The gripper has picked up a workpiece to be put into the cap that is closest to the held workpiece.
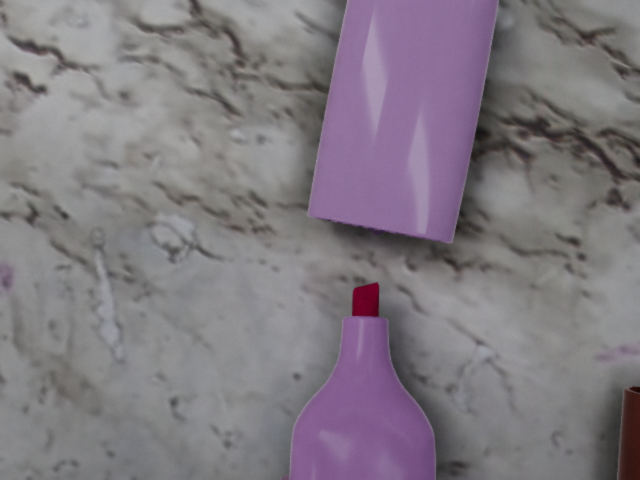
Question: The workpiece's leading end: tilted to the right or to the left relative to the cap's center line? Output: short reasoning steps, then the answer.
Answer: Leading end at x=366, y=281
20 mm back along its center line: x=363, y=410
If it were straight, that would be at x=342, y=404
The difference has a component of 21.2 px to the right
At about 6.4 px/mm, that's 21.2 / 6.4 = 3.3 mm
Its back end leans asin(3.3 / 20) = 9° that way, so its leading end points to the left
Answer: Left

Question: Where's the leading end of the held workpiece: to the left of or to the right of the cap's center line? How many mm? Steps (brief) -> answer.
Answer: Leading end at x=366, y=281, cap at x=379, y=229
Gap along the axis ≈ 8.6 mm
Pushed straight in, it lands at x=376, y=229
Its miss has a component of 3.1 px to the left
Scale that way ≈ 6.24 px/mm
Offset = 3.1 / 6.24 = 0.5 mm
Answer: 0.5 mm left

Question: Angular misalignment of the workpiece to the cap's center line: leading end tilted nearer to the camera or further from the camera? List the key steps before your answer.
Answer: If it were straight, the workpiece would be seen about 94° from end-on
It's seen about 82° from end-on
Its back end leans 94 - 82 = 12° nearer to the camera, so its leading end points further from the camera
Answer: Further

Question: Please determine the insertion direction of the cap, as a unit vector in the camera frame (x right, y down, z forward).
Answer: [0.18, -0.98, -0.02]

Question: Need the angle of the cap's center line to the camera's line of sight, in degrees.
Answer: 90
